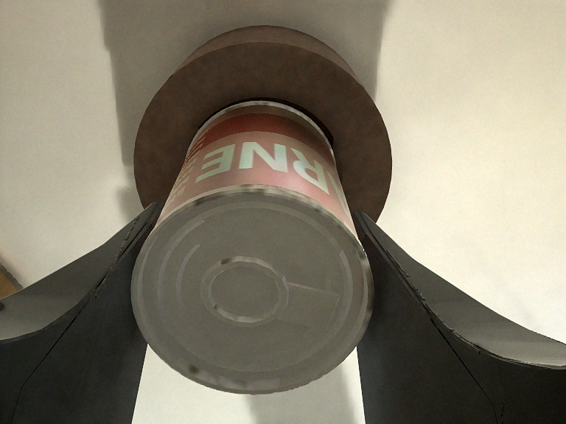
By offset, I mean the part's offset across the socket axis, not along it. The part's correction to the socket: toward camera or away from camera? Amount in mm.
Away from camera, 0.9 mm.
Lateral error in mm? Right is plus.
-0.9 mm
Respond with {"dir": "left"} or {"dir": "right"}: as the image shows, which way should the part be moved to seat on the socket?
{"dir": "right"}
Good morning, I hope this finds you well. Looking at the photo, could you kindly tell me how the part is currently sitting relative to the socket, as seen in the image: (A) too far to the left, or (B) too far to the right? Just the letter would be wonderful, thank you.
A
